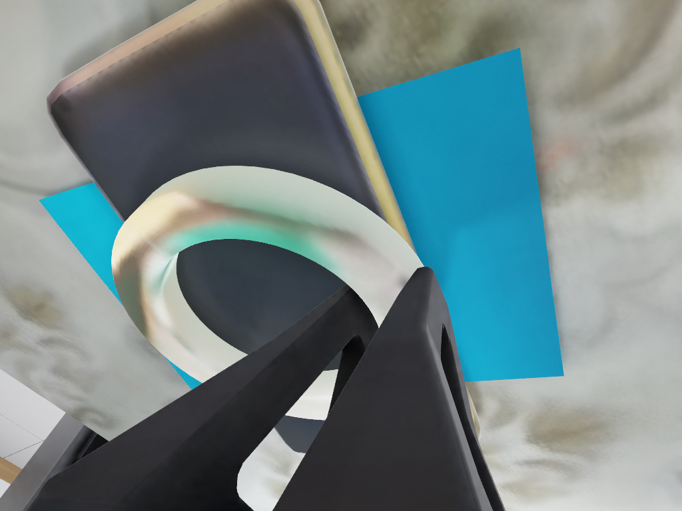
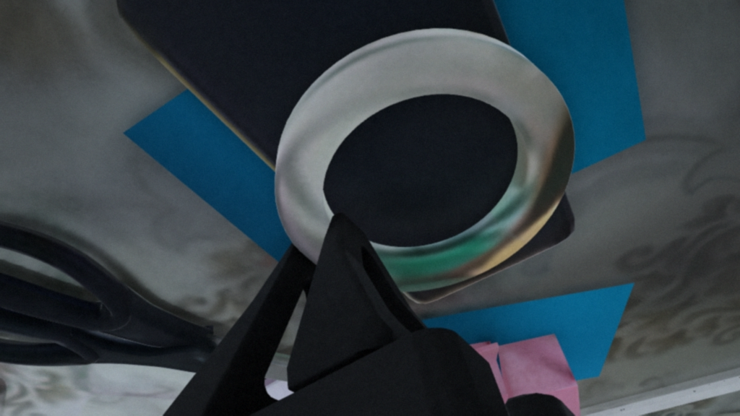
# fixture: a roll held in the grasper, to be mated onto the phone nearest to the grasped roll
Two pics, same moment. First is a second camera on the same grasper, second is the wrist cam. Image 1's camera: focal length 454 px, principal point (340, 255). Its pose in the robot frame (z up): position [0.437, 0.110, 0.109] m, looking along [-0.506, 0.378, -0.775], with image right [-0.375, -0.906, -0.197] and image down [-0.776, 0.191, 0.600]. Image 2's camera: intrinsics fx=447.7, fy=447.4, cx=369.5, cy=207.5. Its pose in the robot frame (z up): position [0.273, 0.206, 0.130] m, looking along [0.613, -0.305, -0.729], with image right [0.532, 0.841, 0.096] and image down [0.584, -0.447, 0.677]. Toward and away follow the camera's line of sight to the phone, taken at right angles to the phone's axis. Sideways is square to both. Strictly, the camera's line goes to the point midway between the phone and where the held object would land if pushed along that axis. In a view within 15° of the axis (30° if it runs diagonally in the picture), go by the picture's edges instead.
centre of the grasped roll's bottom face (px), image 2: (420, 174)
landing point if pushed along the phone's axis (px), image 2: (417, 163)
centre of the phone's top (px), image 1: (292, 307)
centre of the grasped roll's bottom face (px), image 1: (278, 304)
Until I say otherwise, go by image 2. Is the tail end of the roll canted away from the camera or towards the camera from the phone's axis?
towards
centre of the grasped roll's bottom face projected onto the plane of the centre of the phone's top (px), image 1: (285, 291)
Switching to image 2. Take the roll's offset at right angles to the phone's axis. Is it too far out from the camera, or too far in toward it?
Too far out from the camera, 6.6 mm.
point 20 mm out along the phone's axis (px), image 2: (420, 189)
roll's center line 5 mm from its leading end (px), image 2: (423, 183)
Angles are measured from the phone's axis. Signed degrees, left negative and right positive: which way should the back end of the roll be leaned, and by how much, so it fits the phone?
-3°
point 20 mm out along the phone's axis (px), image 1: (272, 356)
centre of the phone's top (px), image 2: (409, 149)
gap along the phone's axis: 6.1 mm
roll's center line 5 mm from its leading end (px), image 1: (273, 317)
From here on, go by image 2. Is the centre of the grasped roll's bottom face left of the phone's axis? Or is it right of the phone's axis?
right
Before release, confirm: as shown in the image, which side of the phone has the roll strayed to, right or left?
Right
